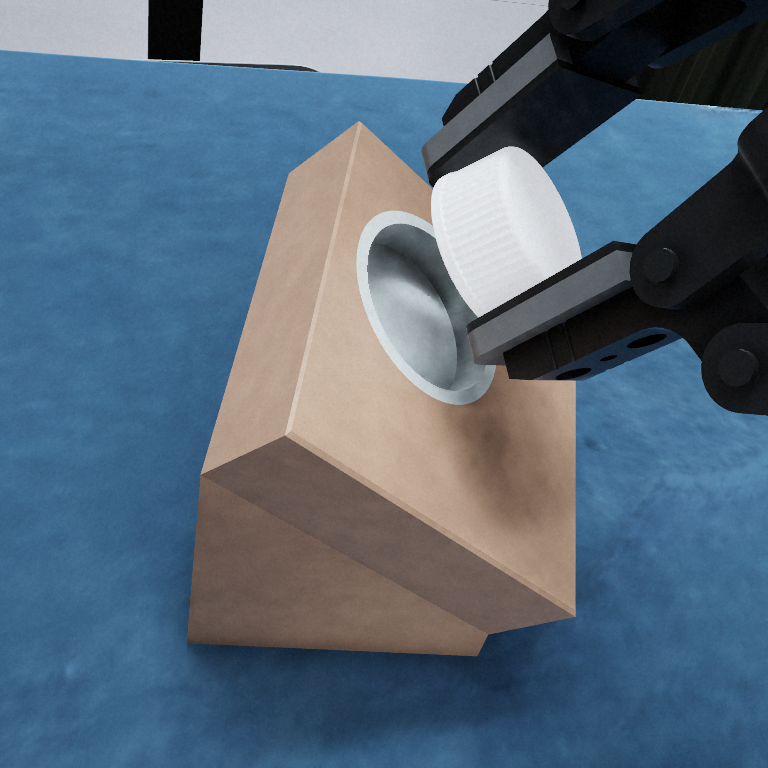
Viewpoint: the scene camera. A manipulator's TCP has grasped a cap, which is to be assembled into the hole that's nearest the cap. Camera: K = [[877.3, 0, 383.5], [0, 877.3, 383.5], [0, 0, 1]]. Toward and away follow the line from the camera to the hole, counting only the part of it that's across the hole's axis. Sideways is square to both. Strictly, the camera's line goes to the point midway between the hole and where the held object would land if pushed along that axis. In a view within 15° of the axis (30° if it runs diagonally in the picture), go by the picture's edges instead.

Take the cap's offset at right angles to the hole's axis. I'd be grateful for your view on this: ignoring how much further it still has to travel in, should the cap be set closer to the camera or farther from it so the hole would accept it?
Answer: farther

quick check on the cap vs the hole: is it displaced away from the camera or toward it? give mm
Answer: toward the camera, 1.5 mm

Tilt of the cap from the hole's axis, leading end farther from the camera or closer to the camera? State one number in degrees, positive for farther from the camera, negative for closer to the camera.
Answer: -6

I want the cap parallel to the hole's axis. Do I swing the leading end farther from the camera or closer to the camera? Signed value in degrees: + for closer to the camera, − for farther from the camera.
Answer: -6

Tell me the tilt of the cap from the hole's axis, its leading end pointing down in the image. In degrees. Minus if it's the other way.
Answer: -4

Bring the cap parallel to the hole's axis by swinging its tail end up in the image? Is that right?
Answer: yes
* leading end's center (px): (477,253)
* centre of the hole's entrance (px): (431,305)
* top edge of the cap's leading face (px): (443,176)
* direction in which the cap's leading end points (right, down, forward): [-0.79, 0.31, 0.52]

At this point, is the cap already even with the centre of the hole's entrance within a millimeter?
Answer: no
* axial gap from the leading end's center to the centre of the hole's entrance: 15.8 mm
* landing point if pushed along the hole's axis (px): (417,286)
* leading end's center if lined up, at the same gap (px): (492,273)
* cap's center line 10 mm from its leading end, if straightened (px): (519,230)
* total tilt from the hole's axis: 7 degrees
